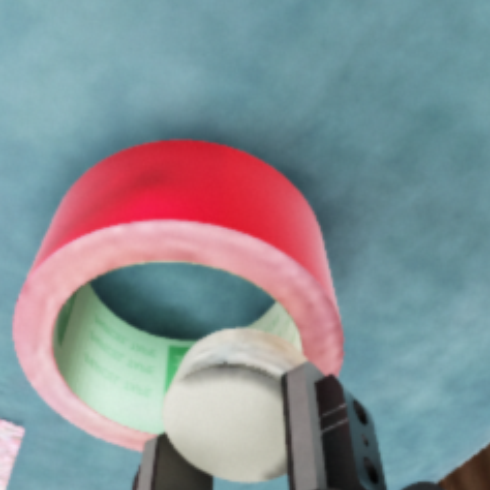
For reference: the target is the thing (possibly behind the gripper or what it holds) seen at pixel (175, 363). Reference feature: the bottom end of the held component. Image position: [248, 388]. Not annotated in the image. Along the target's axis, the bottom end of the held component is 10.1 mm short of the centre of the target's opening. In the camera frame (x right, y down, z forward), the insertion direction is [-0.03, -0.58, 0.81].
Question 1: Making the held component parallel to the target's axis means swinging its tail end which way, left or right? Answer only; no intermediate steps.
right
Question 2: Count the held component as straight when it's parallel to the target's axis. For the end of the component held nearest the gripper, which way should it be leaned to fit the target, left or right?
right
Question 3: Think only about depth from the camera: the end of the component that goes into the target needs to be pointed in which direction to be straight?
Toward the camera
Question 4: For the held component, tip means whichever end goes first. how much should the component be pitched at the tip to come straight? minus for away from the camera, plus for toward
+13°
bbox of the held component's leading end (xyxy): [179, 326, 320, 442]
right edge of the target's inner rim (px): [303, 366]
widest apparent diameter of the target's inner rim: 253 px
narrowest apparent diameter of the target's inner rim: 175 px
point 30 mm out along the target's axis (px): [169, 446]
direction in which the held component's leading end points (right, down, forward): [0.17, -0.37, 0.91]
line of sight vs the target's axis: 47°
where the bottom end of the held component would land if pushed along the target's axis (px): [247, 362]
